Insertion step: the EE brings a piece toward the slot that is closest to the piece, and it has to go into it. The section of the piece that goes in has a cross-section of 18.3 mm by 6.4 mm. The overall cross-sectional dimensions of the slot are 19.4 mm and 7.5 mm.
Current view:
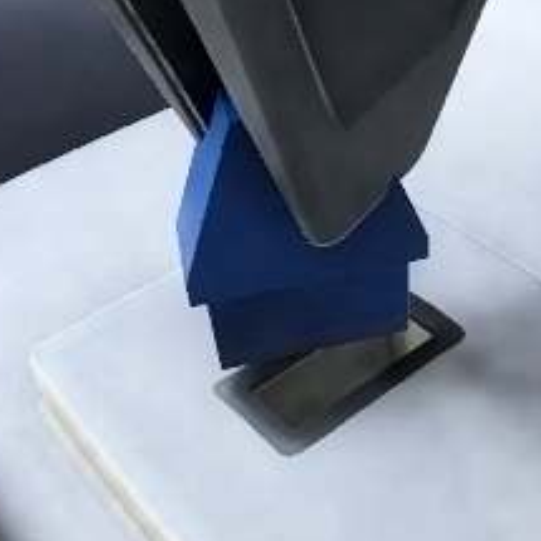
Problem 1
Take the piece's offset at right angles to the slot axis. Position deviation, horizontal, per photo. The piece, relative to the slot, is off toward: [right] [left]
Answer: Left
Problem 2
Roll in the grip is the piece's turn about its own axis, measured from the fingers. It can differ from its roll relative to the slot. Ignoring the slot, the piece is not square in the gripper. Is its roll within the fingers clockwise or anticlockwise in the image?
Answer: Clockwise
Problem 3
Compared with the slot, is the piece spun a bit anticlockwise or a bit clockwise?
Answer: clockwise
